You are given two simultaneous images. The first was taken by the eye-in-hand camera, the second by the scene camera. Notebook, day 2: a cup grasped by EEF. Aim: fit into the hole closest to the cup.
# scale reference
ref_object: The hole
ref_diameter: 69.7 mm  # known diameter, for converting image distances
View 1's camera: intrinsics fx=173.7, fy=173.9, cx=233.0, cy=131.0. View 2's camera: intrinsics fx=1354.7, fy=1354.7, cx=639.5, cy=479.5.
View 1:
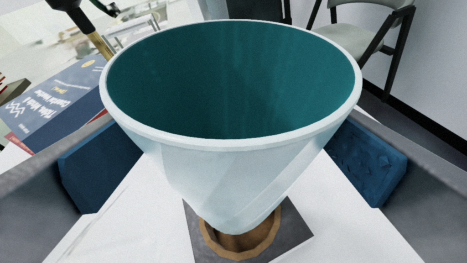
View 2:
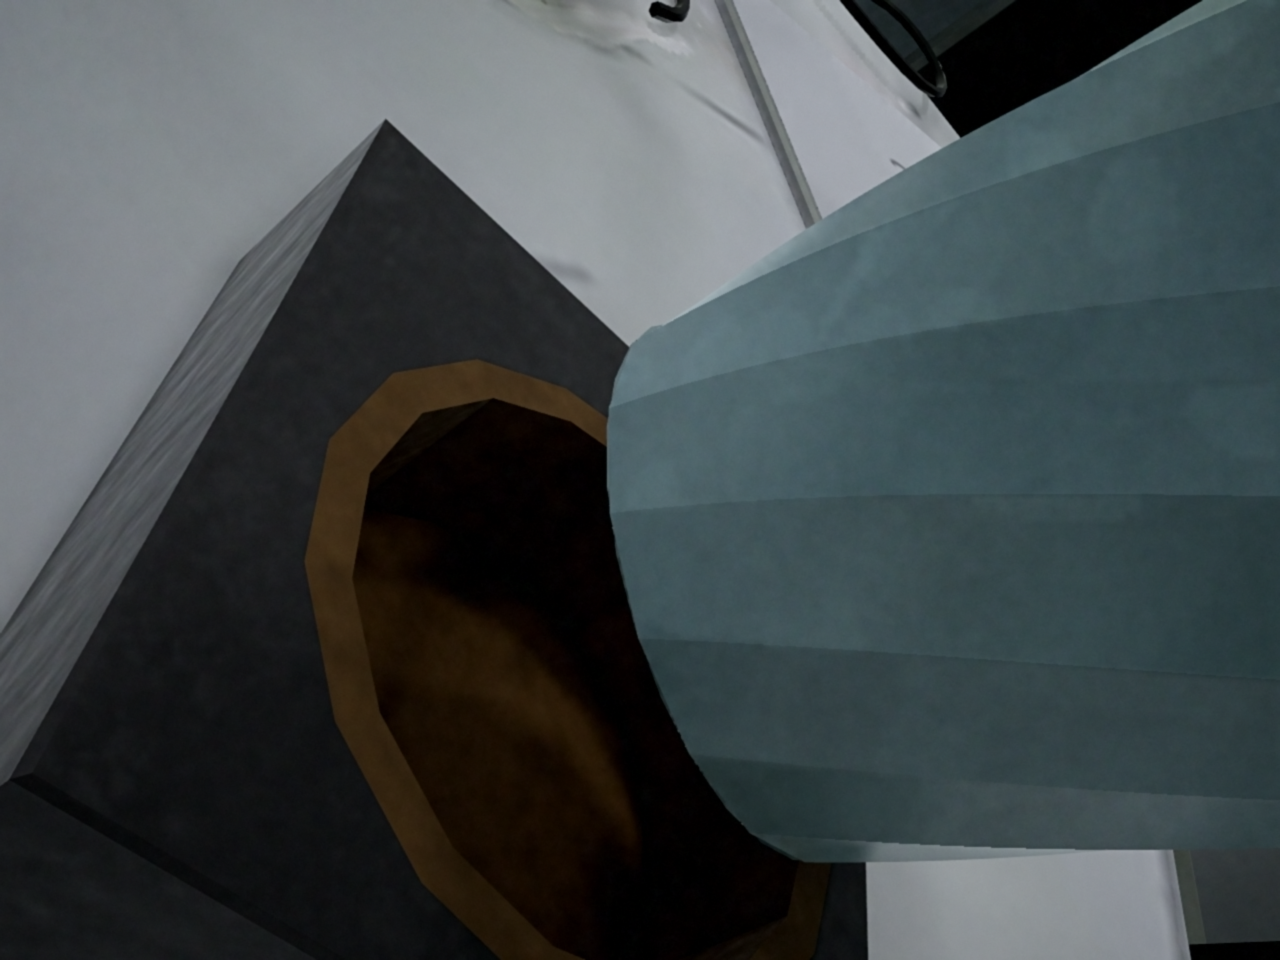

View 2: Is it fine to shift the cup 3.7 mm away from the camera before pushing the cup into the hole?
Not yet. That move goes the wrong way. Swing the cup's back end 12 degrees up in the image and 4 degrees toward the camera, pivoting on its leading end. Move the cup 3.7 mm toward the camera. Then push it straight in.
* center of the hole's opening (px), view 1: x=237, y=208
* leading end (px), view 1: x=234, y=197
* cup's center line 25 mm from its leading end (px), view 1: x=233, y=184
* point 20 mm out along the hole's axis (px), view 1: x=233, y=201
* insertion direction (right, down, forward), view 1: [0.23, 0.64, 0.73]
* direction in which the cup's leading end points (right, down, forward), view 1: [0.01, 0.68, 0.73]
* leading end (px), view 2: x=758, y=581
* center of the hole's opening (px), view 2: x=607, y=668
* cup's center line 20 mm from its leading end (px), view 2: x=935, y=527
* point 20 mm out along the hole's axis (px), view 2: x=744, y=589
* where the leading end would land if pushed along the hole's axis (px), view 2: x=623, y=658
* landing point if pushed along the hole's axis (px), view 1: x=238, y=205
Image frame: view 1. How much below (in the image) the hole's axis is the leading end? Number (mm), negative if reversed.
-3.6
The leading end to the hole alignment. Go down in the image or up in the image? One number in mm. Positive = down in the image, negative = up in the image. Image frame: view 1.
+3.6
